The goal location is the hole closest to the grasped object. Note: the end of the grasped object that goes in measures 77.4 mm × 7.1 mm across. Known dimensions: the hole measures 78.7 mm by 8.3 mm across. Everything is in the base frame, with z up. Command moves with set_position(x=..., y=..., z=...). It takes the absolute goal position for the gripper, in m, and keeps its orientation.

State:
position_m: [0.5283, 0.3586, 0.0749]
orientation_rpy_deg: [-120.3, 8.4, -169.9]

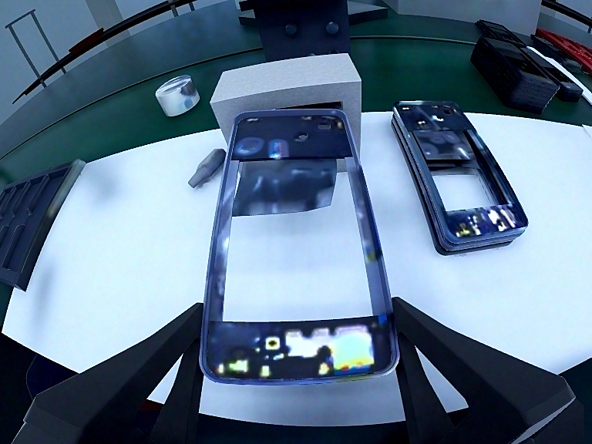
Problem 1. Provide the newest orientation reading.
[-120.3, 8.4, -169.9]
